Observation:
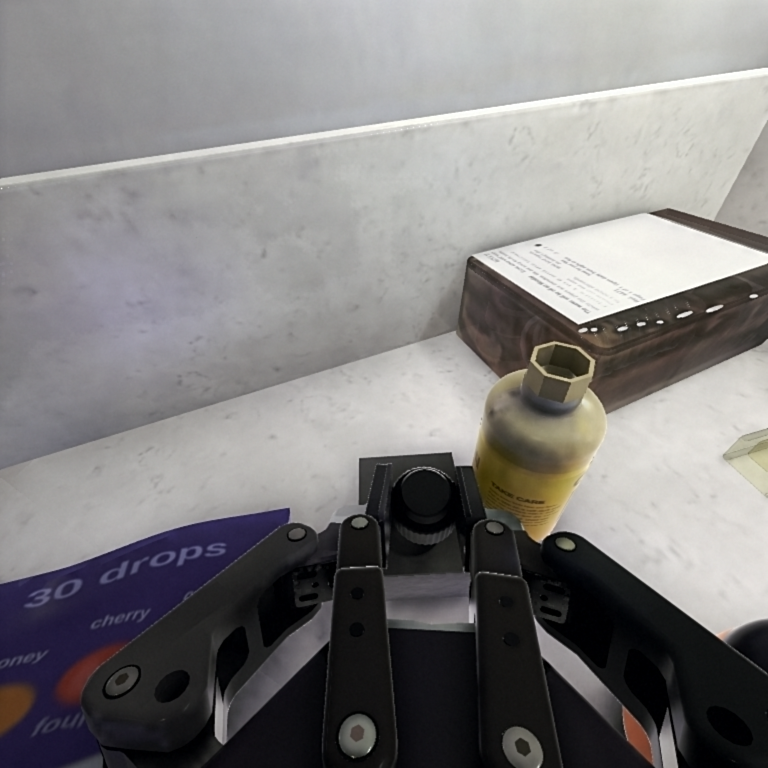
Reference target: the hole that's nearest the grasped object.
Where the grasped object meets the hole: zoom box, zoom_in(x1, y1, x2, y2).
zoom_in(340, 440, 520, 620)
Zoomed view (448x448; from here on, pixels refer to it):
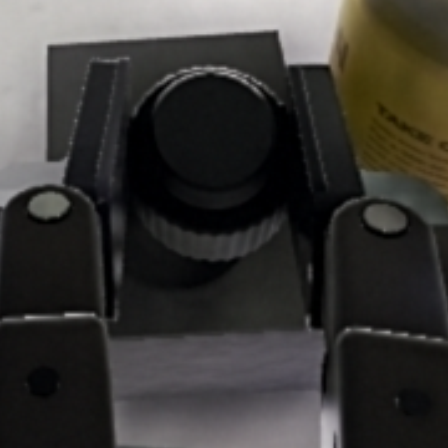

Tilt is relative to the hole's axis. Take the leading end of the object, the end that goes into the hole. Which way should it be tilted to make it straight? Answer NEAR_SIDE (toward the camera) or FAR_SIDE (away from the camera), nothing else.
NEAR_SIDE

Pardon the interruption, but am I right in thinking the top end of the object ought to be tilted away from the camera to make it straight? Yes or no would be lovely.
Yes

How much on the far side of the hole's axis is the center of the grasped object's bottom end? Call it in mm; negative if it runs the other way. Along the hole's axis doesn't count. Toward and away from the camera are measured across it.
-2.9

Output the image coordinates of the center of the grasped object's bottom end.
(210, 175)

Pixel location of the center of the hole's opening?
(172, 206)

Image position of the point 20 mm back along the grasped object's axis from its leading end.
(212, 129)

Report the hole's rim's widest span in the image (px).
165 px

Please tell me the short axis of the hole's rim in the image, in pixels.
156 px

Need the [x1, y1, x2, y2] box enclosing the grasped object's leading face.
[128, 98, 293, 261]

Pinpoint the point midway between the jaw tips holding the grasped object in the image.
(210, 111)

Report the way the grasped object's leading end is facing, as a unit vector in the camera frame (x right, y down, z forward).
[0.07, 0.61, 0.79]

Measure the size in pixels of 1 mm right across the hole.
5.5

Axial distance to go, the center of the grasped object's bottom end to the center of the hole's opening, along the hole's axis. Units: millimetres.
17.6 mm

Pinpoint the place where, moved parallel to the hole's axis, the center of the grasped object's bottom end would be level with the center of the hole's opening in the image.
(207, 223)
